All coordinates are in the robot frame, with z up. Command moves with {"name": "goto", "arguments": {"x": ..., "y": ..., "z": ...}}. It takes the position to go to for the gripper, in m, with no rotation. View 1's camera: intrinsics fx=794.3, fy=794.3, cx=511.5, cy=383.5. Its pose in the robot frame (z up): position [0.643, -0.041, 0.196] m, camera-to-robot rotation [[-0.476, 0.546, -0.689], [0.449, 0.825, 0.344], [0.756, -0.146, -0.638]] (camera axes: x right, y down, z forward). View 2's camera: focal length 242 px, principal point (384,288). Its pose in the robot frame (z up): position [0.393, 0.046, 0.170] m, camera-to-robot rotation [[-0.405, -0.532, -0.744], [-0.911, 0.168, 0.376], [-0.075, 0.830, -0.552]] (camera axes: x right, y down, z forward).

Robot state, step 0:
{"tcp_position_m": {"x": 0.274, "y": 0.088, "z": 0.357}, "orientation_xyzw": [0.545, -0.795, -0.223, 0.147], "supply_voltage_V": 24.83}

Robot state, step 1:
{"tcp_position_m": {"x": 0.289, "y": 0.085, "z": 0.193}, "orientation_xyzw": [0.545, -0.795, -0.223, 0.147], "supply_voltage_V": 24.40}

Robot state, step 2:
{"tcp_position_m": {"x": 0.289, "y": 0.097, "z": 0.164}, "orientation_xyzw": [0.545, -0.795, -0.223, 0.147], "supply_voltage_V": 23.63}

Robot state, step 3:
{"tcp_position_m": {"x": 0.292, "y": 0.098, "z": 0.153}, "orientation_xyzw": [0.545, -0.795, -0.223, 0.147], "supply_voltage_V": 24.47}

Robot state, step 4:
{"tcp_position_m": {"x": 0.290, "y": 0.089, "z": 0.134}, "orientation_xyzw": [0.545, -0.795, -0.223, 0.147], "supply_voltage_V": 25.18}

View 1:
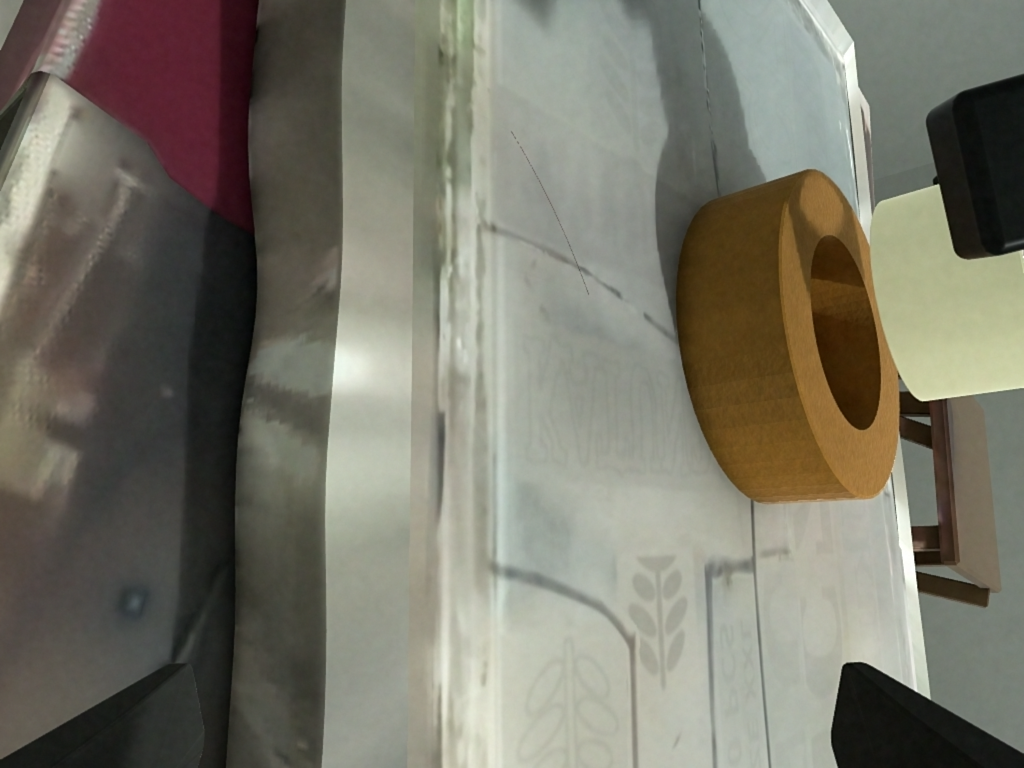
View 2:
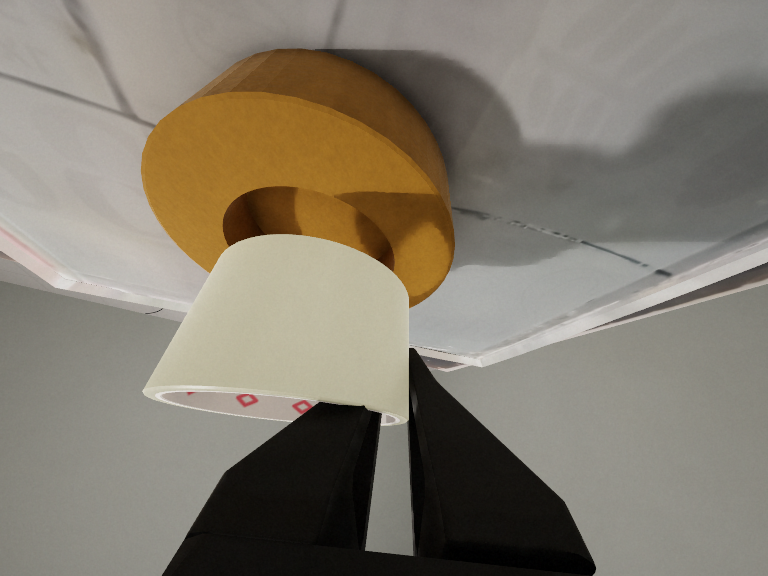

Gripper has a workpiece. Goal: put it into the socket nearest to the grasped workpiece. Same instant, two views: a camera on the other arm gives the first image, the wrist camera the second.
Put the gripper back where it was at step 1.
{"name": "goto", "arguments": {"x": 0.289, "y": 0.085, "z": 0.193}}
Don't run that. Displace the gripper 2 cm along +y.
{"name": "goto", "arguments": {"x": 0.290, "y": 0.109, "z": 0.134}}
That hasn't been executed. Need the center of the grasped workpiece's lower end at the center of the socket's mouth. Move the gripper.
{"name": "goto", "arguments": {"x": 0.293, "y": 0.097, "z": 0.109}}
